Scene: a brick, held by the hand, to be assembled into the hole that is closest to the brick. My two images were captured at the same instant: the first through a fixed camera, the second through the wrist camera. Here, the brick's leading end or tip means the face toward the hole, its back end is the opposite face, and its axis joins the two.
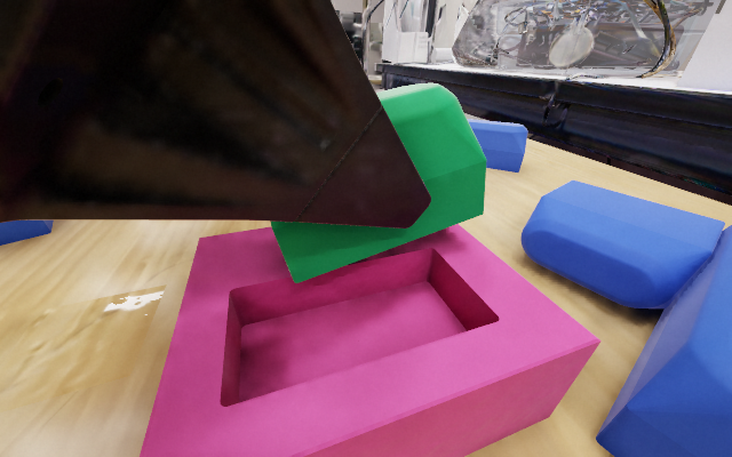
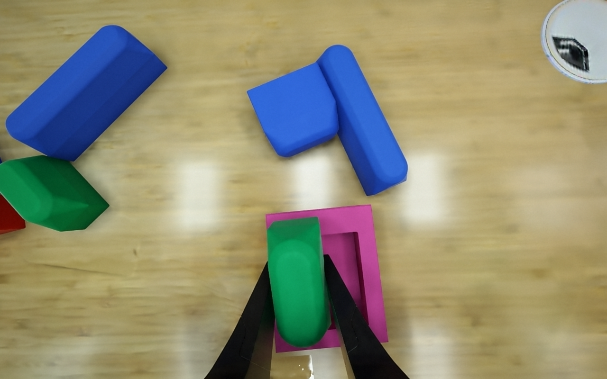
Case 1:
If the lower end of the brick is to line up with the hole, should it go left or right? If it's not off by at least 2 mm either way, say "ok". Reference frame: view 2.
Right
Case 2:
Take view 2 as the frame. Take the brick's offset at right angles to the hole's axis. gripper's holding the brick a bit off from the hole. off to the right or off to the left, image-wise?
to the left
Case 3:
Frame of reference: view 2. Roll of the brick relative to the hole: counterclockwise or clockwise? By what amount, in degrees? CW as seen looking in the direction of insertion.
Counterclockwise, 1°
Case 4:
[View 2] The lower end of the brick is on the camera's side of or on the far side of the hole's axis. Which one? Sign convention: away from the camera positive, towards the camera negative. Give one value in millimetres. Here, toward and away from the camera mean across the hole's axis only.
-19.7
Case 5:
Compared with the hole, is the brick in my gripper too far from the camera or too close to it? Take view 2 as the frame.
It's too close to the camera.
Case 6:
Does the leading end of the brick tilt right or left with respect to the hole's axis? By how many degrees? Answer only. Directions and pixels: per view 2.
Right, 4°
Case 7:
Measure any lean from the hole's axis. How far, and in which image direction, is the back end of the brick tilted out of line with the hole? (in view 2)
4° to the left
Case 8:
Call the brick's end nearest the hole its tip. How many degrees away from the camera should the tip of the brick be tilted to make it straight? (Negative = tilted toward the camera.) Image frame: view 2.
10°
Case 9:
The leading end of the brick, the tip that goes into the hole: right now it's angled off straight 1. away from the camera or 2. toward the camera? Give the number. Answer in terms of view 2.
2
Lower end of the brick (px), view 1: (377,223)
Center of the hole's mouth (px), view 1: (358,304)
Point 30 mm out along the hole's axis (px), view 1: (357,205)
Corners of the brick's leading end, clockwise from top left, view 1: (282,232), (433,183), (485,213), (294,284)
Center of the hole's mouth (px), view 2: (340,279)
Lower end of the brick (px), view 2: (300,263)
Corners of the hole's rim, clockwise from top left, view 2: (312,235), (357,231), (369,326), (321,330)
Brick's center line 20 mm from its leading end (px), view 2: (299,278)
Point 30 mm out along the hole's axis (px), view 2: (349,298)
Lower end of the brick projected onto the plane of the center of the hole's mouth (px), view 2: (301,261)
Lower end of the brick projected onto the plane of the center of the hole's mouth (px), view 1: (377,241)
